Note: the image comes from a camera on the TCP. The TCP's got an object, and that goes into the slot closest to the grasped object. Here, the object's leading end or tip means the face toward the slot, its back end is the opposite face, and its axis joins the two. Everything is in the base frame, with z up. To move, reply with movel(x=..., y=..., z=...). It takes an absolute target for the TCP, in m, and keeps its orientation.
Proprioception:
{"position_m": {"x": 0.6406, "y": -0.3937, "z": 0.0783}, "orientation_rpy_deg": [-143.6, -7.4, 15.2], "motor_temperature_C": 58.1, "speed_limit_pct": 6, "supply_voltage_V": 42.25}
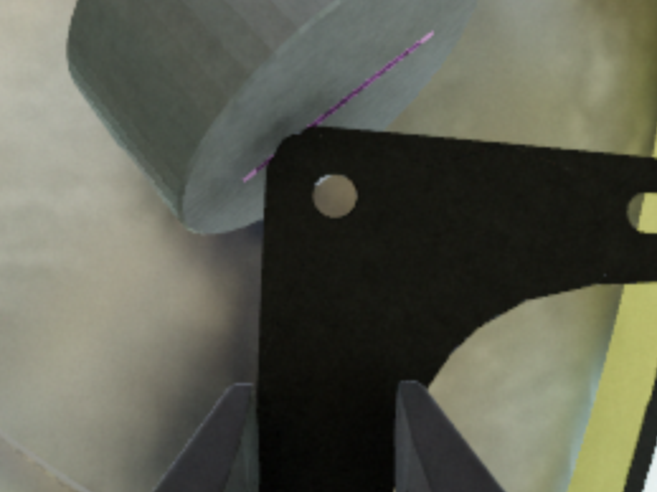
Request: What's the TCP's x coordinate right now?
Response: 0.6406
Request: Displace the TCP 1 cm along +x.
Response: movel(x=0.6506, y=-0.3937, z=0.0783)
